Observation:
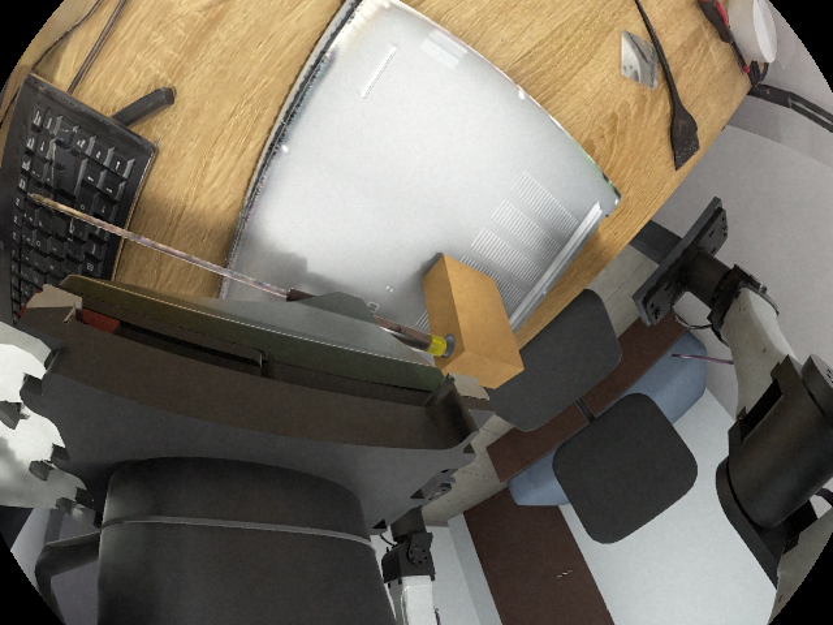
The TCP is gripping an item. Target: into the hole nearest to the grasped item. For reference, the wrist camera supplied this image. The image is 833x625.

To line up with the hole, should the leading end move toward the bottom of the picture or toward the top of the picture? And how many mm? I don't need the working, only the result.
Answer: Up, 1.8 mm

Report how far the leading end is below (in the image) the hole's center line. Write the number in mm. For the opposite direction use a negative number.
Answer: 1.8

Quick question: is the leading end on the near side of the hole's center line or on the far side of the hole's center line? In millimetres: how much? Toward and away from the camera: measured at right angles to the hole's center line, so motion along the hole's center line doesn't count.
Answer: Near side, 3.2 mm

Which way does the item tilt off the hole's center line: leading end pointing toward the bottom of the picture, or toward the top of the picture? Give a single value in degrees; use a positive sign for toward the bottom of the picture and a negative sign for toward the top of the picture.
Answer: 1

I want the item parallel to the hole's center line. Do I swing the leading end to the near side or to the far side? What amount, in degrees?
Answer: Near side, 1°
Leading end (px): x=442, y=347
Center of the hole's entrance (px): x=447, y=346
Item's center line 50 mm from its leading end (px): x=359, y=320
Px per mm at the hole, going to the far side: 1.0
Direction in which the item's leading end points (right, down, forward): [0.82, 0.31, 0.47]
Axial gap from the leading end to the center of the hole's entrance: 5.2 mm
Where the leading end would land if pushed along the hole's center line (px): x=449, y=350
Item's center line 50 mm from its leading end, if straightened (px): x=358, y=321
